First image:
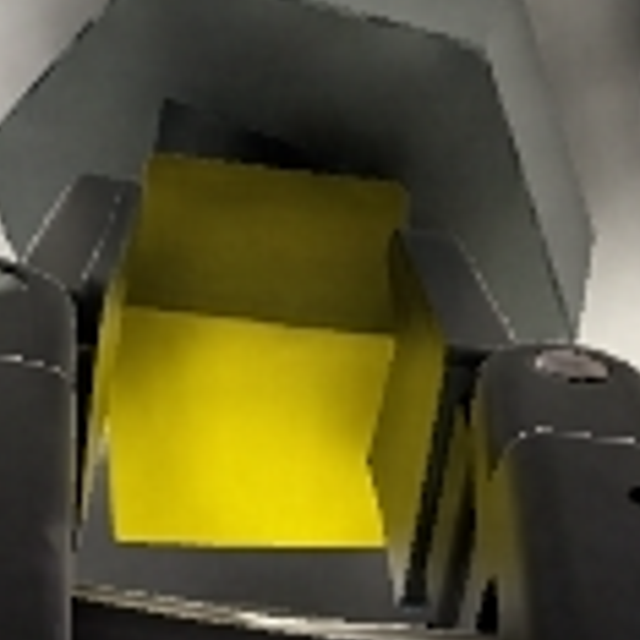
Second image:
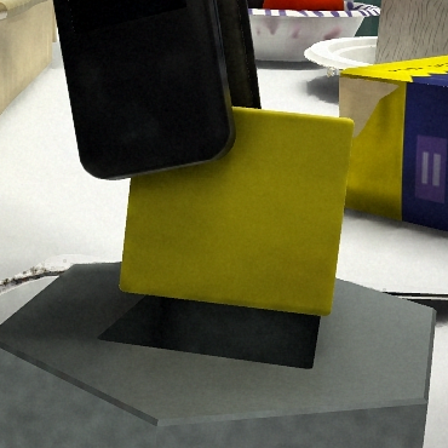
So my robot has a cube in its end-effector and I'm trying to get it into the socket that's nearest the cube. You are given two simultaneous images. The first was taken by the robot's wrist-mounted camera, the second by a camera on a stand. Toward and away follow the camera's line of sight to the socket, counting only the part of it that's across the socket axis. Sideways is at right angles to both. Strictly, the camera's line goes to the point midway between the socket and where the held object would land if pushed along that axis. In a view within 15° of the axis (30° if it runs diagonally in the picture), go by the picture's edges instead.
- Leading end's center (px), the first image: (274, 278)
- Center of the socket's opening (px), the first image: (259, 255)
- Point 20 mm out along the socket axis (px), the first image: (201, 345)
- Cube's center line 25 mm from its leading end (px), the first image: (253, 418)
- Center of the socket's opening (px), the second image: (222, 320)
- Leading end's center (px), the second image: (227, 292)
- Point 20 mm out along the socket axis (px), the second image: (229, 197)
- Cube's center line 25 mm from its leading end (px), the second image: (245, 135)
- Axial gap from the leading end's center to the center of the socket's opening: 0.37 cm
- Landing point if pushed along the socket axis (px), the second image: (226, 314)
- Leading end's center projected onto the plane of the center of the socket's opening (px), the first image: (284, 262)
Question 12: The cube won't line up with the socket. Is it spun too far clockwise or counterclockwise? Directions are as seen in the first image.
It's spun 9° too far counterclockwise.
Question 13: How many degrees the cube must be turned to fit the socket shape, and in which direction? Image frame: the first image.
9° clockwise
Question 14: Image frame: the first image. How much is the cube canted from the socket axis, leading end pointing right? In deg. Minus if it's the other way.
-12
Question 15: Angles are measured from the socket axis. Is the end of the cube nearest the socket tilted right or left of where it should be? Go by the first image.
left
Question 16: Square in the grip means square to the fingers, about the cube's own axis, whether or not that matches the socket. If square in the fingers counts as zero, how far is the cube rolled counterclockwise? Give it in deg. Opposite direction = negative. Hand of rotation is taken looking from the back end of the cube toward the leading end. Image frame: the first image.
8
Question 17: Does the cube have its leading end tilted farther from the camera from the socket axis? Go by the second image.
No
